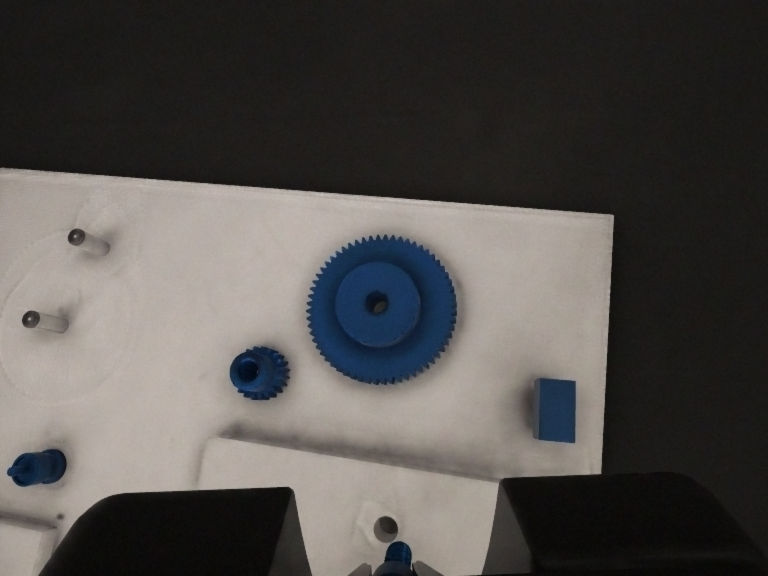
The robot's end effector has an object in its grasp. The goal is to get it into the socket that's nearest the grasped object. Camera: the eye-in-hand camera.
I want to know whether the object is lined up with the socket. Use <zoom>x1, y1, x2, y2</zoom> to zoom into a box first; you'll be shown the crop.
<zoom>350, 466, 460, 576</zoom>
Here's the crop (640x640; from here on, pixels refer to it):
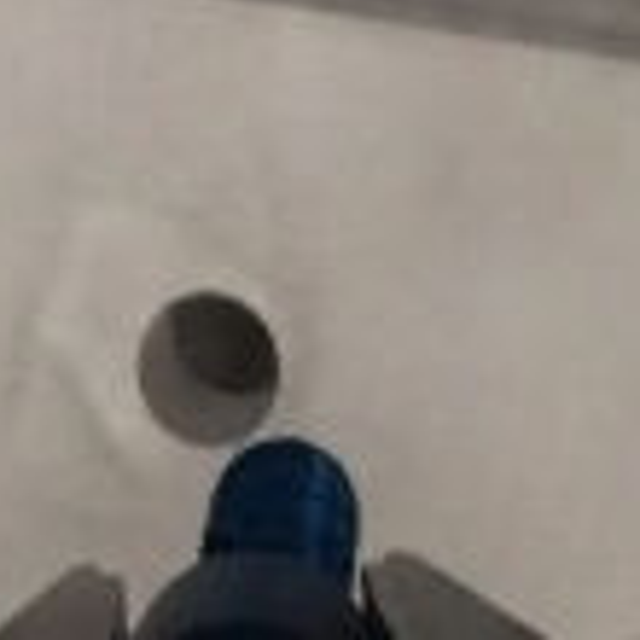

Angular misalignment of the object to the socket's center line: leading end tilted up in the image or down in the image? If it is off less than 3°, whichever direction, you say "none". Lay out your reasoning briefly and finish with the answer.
Leading end at (285,509)
10 mm back along its center line: (272,590)
If it were straight, that would be at (264,561)
The difference has a component of 28.8 px down in the image
At about 21.22 px/mm, that's 28.8 / 21.22 = 1.4 mm
Its back end leans asin(1.4 / 10) = 8° that way, so its leading end points up in the image
Final answer: up

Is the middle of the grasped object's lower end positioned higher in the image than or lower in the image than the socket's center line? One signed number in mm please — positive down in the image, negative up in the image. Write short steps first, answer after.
Leading end at (285,509), socket at (207,369)
Gap along the axis ≈ 23.6 mm
Pushed straight in, it lands at (327,408)
Its miss has a component of 35.2 px down in the image
Scale that way ≈ 17.26 px/mm
Offset = 35.2 / 17.26 = 2.0 mm
Final answer: +2.0
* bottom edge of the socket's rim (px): (207,446)
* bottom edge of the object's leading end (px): (286,588)
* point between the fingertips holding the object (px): (232,639)
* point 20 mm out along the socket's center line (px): (159,448)
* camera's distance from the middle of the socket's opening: 20.9 cm
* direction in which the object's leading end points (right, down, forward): [0.10, 0.09, 0.99]
